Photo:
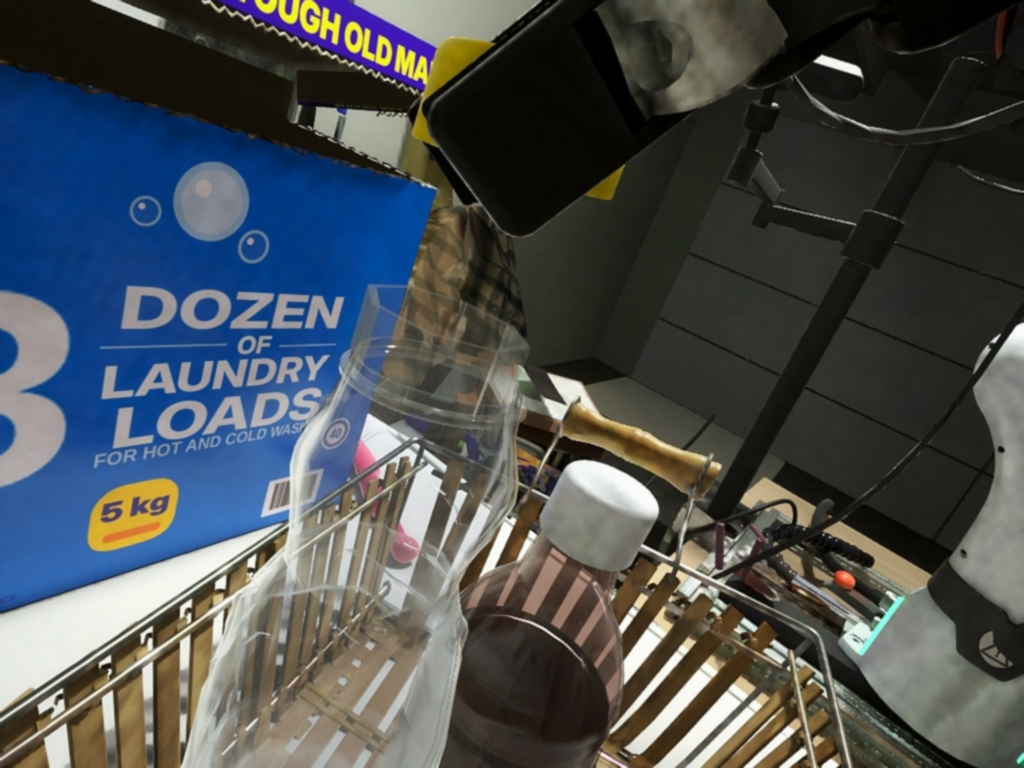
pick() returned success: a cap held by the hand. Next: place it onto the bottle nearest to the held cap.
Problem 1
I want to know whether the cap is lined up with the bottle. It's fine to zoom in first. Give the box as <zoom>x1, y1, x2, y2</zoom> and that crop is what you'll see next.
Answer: <zoom>280, 100, 720, 540</zoom>
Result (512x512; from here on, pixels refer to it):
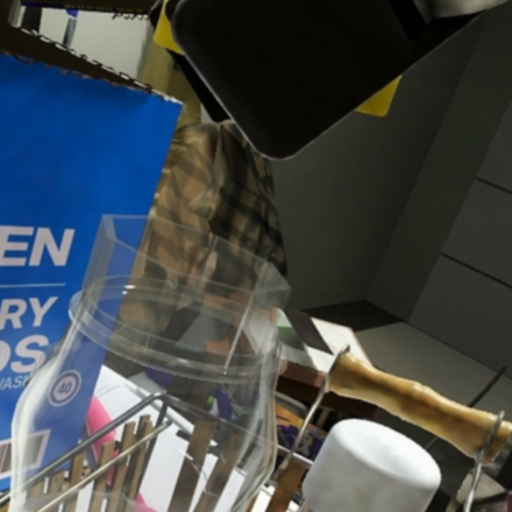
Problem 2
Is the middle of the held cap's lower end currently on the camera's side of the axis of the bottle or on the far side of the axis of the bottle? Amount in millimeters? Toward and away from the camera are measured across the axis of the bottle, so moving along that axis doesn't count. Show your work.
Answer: Lower end at (271, 81), bottle at (197, 250)
Gap along the axis ≈ 26.5 mm
Pushed straight on, it lands at (212, 247)
Its miss has a component of 8.4 px away from the camera
Scale that way ≈ 1.57 px/mm
Offset = 8.4 / 1.57 = 5.4 mm
Answer: 5.4 mm to the far side
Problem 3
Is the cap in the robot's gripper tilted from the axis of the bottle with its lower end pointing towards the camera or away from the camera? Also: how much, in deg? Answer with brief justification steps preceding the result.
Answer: If it were straight, the cap would be seen about 90° from end-on
It's seen about 88° from end-on
Its top leans 90 - 88 = 2° towards the camera, so its lower end points away from the camera
Answer: 2° away
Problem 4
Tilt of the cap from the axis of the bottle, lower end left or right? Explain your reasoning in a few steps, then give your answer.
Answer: Lower end at (271, 81)
10 mm back along its center line: (293, 10)
If it were straight, that would be at (296, 11)
The difference has a component of 3.1 px left
At about 7.09 px/mm, that's 3.1 / 7.09 = 0.4 mm
Its top leans asin(0.4 / 10) = 2° that way, so its lower end points right
Answer: Right
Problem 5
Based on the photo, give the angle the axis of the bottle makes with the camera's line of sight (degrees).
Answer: 76
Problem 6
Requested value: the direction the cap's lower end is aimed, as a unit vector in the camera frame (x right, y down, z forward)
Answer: [-0.31, 0.89, 0.35]
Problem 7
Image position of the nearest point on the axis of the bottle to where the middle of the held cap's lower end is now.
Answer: (258, 76)
